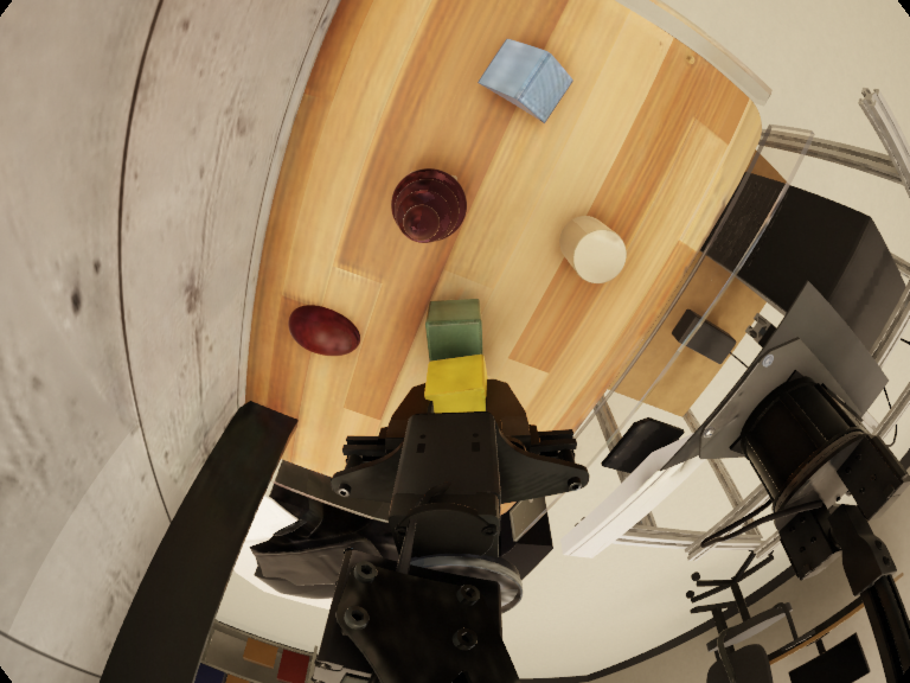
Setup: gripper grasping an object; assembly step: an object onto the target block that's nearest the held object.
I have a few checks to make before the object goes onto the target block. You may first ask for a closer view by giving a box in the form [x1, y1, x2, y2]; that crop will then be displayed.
[350, 280, 540, 470]
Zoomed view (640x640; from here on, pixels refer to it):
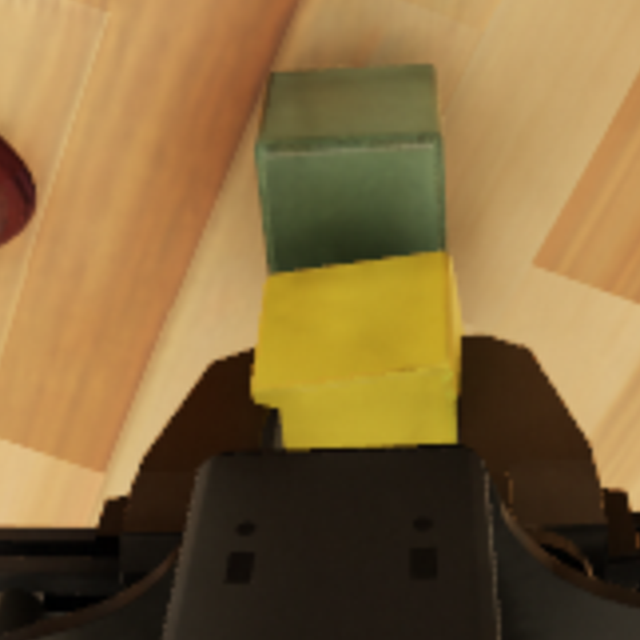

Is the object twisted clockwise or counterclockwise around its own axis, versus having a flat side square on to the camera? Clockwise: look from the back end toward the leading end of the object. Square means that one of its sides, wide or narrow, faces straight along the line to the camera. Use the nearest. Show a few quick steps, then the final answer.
Across its leading end, its midline runs from [283, 346] to [462, 322]
Square to the camera, that would run from [281, 332] to [463, 336]
So it's rolled about 11° counterclockwise
Final answer: Counterclockwise

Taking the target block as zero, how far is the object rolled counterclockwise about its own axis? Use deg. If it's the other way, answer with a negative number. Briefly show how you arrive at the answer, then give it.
Across its leading end, its midline runs from [283, 346] to [462, 322]
Matched to the target block, that would run from [281, 337] to [463, 330]
So it's rolled about 7° counterclockwise
Final answer: 7

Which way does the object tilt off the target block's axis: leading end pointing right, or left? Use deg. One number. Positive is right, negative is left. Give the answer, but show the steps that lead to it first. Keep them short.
Leading end at [372, 334]
20 mm back along its center line: [370, 415]
If it were straight, that would be at [371, 414]
The difference has a component of 0.7 px left
At about 6.73 px/mm, that's 0.7 / 6.73 = 0.1 mm
Its back end leans asin(0.1 / 20) = 0° that way
Final answer: 0

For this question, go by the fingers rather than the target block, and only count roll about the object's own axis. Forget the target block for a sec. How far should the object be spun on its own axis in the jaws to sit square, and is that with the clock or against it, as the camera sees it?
7 degrees with the clock
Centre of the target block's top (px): [359, 305]
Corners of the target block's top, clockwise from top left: [251, 147], [443, 137], [452, 440], [288, 446]
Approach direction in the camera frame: [0.02, -0.51, 0.86]
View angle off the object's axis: 37°
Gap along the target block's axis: 8.3 mm
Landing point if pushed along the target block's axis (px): [372, 304]
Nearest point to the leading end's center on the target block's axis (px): [359, 335]
